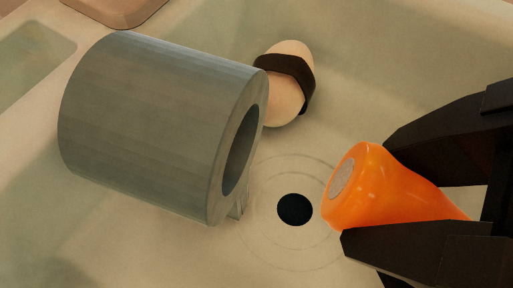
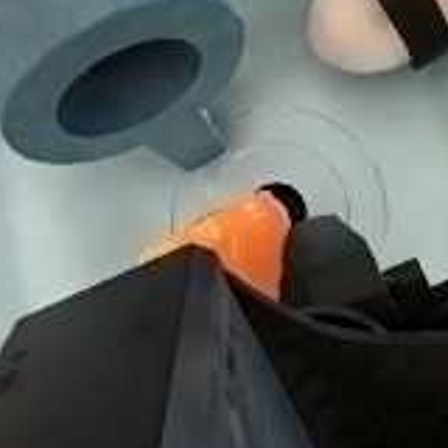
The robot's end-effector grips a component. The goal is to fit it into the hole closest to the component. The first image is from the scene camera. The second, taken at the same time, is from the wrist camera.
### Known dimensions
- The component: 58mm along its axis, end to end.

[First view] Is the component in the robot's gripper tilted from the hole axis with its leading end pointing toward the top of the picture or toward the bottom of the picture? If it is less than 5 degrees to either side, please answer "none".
up
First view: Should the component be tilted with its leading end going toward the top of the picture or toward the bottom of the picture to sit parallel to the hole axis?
down
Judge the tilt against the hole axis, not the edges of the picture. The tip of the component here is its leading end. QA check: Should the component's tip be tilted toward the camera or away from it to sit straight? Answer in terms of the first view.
The tip should be tilted 13° away from the camera.
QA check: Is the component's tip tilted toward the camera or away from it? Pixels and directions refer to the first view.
The tip is tilted 13° toward the camera.
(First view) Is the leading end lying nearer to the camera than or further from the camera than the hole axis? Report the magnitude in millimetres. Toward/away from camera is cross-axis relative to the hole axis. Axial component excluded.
1.3 mm nearer
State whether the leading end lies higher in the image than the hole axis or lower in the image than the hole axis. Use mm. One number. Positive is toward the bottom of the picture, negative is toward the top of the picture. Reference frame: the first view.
-1.7
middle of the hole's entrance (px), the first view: x=241, y=150
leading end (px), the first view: x=340, y=177
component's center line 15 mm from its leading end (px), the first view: x=378, y=198
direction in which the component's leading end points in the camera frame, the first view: [-0.88, -0.48, -0.04]
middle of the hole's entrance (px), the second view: x=130, y=90
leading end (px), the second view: x=201, y=219
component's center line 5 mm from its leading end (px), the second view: x=212, y=241
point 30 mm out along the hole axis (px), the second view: x=189, y=202
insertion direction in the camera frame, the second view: [-0.46, -0.82, 0.34]
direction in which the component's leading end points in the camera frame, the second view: [-0.47, -0.88, 0.07]
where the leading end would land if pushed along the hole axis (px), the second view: x=130, y=85
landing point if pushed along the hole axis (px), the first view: x=242, y=145
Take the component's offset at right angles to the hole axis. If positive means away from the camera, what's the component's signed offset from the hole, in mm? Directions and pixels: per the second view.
-2.1 mm
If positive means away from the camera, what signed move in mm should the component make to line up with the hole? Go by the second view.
+2.1 mm
